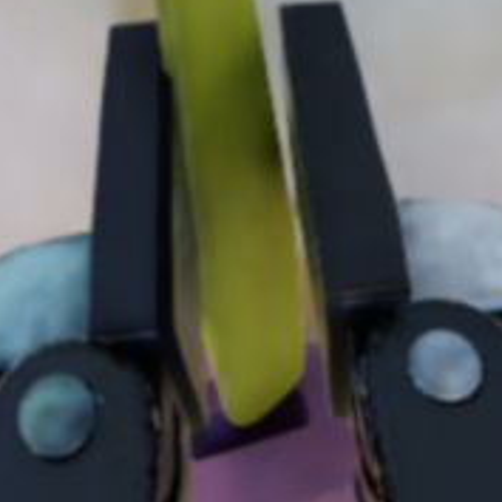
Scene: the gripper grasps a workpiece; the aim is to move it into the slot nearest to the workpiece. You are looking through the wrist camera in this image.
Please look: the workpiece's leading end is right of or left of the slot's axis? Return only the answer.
Right

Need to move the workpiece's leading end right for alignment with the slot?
No

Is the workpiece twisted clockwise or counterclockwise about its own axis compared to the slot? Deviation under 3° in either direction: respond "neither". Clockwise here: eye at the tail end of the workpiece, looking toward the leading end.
Counterclockwise

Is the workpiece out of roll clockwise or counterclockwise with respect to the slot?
Counterclockwise

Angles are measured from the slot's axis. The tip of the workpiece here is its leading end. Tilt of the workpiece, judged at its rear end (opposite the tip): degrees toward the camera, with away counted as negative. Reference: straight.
-3°

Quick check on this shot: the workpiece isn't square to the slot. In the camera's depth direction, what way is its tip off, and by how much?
Toward the camera, 3°
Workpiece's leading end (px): [267, 402]
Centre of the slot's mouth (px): [246, 423]
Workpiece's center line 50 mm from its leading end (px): [229, 140]
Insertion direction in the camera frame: [0.09, 0.78, 0.61]
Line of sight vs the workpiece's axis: 33°
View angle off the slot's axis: 29°

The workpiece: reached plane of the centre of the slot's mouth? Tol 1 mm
No
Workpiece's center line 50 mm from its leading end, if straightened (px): [228, 159]
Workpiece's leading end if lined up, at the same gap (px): [242, 403]
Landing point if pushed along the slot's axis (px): [271, 422]
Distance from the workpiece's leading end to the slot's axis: 3.6 mm
